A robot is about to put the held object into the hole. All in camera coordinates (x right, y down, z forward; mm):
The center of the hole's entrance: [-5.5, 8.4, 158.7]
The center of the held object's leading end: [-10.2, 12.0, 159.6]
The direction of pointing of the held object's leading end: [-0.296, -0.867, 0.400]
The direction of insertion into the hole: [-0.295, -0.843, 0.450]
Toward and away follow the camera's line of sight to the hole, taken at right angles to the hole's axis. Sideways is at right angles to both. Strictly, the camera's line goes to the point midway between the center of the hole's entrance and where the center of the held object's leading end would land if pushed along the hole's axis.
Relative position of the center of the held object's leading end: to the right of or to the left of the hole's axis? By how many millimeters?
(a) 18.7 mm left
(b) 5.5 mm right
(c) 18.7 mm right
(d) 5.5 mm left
d
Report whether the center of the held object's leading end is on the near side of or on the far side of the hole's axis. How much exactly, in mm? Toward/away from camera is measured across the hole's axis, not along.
2.0 mm to the far side
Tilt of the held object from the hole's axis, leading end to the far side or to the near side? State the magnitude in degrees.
3 degrees to the near side
